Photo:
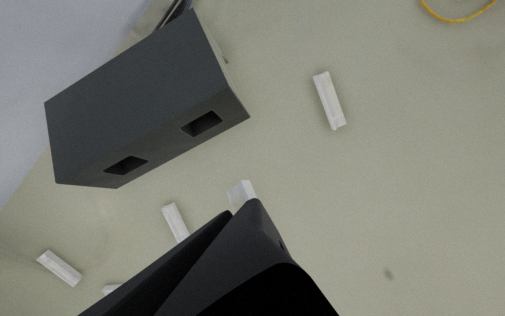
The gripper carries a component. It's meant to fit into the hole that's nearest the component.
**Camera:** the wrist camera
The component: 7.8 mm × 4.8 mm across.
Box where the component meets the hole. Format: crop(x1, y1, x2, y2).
crop(140, 80, 270, 210)
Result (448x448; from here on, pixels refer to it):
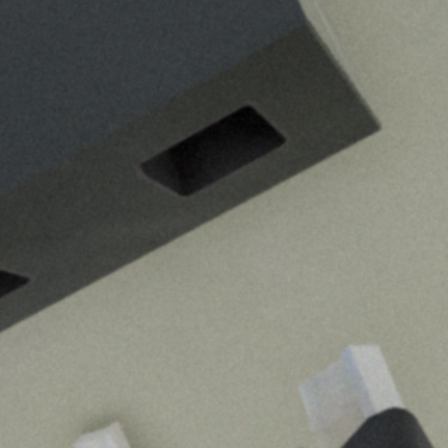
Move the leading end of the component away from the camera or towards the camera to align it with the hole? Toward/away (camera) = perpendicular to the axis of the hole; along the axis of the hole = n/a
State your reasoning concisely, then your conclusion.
Leading end at (334, 362), hole at (214, 154)
Gap along the axis ≈ 22.8 mm
Pushed straight in, it lands at (252, 160)
Its miss has a component of 19.3 px away from the camera
Scale that way ≈ 4.94 px/mm
Offset = 19.3 / 4.94 = 3.9 mm
Answer: towards
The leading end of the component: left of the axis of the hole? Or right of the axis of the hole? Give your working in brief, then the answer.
Leading end at (334, 362), hole at (214, 154)
Gap along the axis ≈ 22.8 mm
Pushed straight in, it lands at (252, 160)
Its miss has a component of 32.7 px right
Scale that way ≈ 10.09 px/mm
Offset = 32.7 / 10.09 = 3.2 mm
Answer: right
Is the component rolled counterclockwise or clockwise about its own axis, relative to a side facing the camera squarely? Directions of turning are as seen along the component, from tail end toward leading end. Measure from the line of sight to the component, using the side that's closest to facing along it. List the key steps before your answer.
Across its leading end, its midline runs from (306, 380) to (364, 343)
Square to the camera, that would run from (295, 377) to (373, 347)
So it's rolled about 35° counterclockwise
Answer: counterclockwise
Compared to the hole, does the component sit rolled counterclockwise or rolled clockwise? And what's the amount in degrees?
counterclockwise, 20 deg
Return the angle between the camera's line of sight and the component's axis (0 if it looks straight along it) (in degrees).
76 deg
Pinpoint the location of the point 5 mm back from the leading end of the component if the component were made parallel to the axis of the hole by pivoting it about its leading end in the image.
(354, 411)
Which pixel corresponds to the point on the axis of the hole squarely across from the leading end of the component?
(297, 367)
